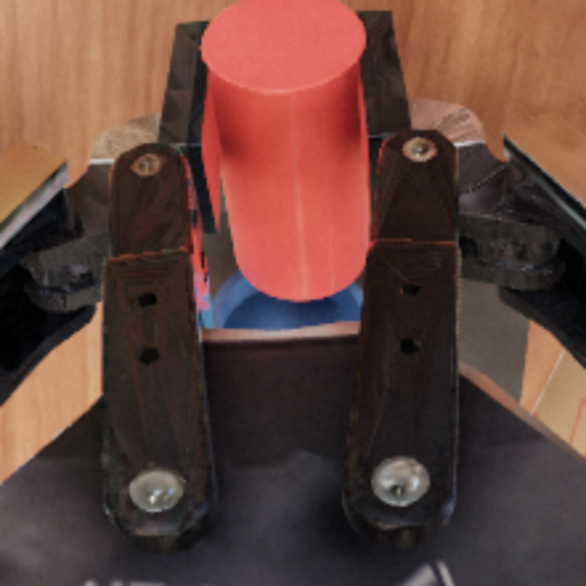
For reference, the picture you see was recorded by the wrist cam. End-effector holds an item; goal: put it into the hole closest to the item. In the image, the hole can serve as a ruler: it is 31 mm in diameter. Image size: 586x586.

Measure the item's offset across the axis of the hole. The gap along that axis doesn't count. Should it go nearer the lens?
Yes
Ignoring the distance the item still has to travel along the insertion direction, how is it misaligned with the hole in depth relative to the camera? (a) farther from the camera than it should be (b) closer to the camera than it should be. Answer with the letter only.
a
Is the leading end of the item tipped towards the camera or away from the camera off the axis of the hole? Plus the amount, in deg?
towards, 6 deg
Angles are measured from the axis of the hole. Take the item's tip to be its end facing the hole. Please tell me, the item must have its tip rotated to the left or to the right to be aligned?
To the left.
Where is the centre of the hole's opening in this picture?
[291, 323]
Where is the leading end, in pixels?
[302, 248]
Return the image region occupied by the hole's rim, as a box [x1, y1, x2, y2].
[218, 263, 363, 388]
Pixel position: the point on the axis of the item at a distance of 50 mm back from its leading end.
[286, 81]
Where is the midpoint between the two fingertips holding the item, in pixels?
[287, 55]
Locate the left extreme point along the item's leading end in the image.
[235, 247]
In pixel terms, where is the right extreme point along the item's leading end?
[369, 249]
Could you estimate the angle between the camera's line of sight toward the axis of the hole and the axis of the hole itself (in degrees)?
28 deg
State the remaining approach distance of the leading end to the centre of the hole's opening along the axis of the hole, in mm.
2.5 mm
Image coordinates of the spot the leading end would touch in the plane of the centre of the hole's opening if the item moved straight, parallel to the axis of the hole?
[301, 254]
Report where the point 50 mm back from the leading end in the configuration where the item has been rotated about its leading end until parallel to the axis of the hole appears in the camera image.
[314, 102]
